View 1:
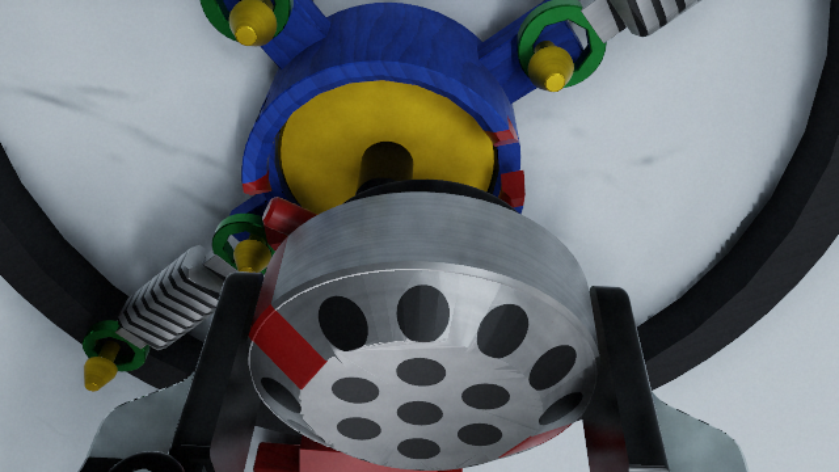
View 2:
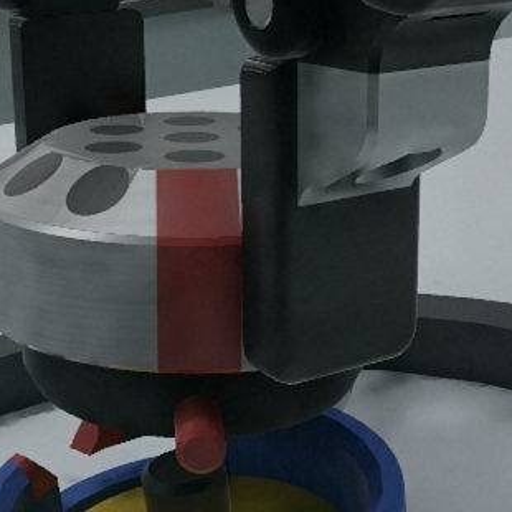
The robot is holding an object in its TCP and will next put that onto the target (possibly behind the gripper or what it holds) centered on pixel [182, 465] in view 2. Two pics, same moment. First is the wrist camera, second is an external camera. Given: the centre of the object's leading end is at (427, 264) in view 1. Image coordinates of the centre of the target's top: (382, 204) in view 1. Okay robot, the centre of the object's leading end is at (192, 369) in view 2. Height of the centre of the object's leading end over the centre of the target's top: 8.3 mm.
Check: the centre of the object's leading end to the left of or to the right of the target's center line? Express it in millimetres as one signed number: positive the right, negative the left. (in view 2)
3.4
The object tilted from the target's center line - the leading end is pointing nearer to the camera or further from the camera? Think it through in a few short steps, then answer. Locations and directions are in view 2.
If it were straight, the object would be seen about 65° from end-on
It's seen about 67° from end-on
Its back end leans 67 - 65 = 2° further from the camera, so its leading end points nearer to the camera
Answer: nearer
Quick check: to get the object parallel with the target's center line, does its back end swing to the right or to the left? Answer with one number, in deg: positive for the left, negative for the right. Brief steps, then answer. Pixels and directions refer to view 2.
Leading end at (192, 369)
30 mm back along its center line: (191, 172)
If it were straight, that would be at (167, 176)
The difference has a component of 25.2 px to the right
At about 7.05 px/mm, that's 25.2 / 7.05 = 3.6 mm
Its back end leans asin(3.6 / 30) = 7° that way, so its leading end points to the left
Answer: 7
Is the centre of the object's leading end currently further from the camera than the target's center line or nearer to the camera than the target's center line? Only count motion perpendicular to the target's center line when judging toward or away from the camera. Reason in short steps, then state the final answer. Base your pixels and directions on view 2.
View 2: leading end at (192, 369), target at (182, 465)
View 1: leading end at (427, 264), target at (382, 204)
Let g be the gap along the axis, d the offset away from view 2's camera, and s the offset to the right in view 2
s ≈ 3.4 mm
In view 2 it looks 13.5 mm out along the axis: 0.87 g + 0.5 d - 0.01 s = 13.5
In view 1 it looks 10.6 mm across the axis (right is positive): 0.93 d - 0.37 s = 10.6
Solving: g = 8.2 mm, d = 12.8 mm
Answer: further
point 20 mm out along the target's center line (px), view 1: (375, 266)
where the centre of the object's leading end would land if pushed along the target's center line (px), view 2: (199, 419)
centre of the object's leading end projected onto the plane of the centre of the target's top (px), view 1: (427, 239)
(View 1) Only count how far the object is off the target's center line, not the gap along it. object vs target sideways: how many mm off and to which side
10.1 mm, right
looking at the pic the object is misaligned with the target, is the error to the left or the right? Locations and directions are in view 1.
to the right
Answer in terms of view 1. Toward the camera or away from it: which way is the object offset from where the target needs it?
Away
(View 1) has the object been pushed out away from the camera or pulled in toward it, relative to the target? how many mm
pushed out away from the camera, 8.6 mm
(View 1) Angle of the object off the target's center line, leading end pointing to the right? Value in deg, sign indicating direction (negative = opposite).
1
